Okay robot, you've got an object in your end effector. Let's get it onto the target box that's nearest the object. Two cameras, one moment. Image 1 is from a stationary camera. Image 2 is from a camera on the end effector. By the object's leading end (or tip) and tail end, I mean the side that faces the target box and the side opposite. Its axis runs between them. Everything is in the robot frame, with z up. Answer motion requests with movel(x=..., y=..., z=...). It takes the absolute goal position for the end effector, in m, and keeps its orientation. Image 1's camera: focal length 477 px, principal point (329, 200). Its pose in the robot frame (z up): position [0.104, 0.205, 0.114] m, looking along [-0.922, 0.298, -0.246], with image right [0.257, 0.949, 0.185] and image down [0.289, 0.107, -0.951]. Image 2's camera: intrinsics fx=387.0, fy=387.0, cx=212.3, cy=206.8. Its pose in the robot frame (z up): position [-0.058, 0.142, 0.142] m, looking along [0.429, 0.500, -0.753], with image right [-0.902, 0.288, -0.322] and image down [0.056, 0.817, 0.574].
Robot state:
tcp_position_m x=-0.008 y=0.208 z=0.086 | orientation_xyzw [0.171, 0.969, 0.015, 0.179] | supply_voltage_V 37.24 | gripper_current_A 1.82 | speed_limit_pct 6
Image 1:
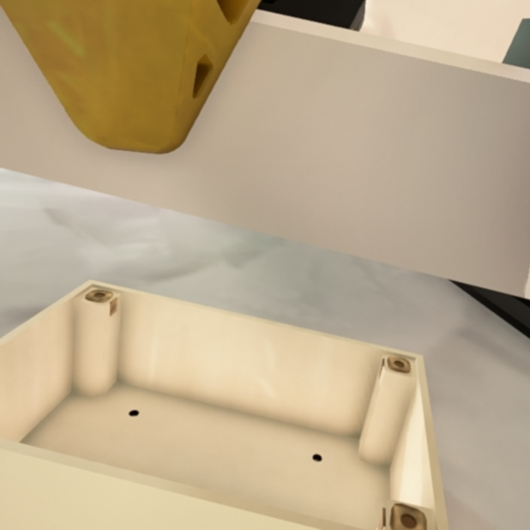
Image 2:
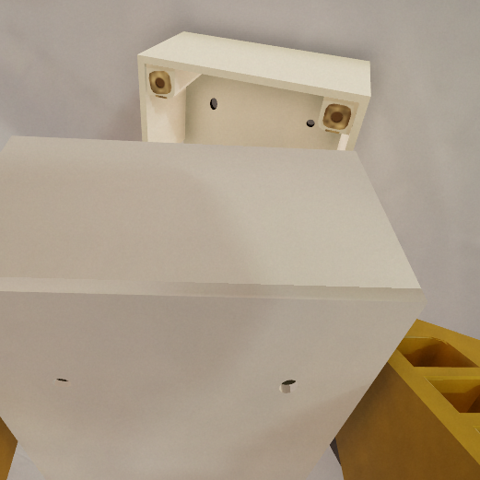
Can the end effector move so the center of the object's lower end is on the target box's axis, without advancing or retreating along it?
movel(x=-0.009, y=0.208, z=0.086)

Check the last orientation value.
[0.171, 0.969, 0.015, 0.179]
